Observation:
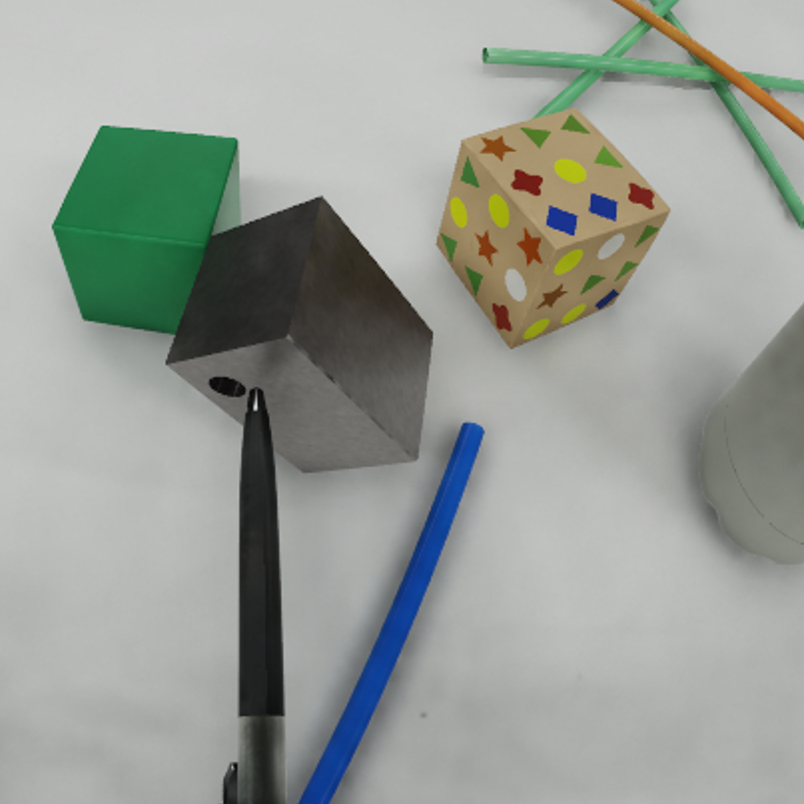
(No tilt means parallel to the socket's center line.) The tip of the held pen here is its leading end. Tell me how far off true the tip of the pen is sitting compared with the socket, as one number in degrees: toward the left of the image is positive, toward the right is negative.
14°
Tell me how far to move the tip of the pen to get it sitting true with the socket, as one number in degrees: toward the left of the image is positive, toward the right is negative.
-14°
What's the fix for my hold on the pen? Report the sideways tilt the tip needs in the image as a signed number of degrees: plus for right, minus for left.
14°
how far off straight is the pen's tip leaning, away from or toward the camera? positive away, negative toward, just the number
+5°
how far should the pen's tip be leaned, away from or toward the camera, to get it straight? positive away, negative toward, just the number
-5°
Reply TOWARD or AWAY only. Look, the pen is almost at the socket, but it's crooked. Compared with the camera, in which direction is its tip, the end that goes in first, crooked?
AWAY
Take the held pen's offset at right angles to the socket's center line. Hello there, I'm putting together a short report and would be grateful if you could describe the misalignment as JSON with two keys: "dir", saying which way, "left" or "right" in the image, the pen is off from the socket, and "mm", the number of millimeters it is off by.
{"dir": "right", "mm": 7}
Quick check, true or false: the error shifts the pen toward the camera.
True
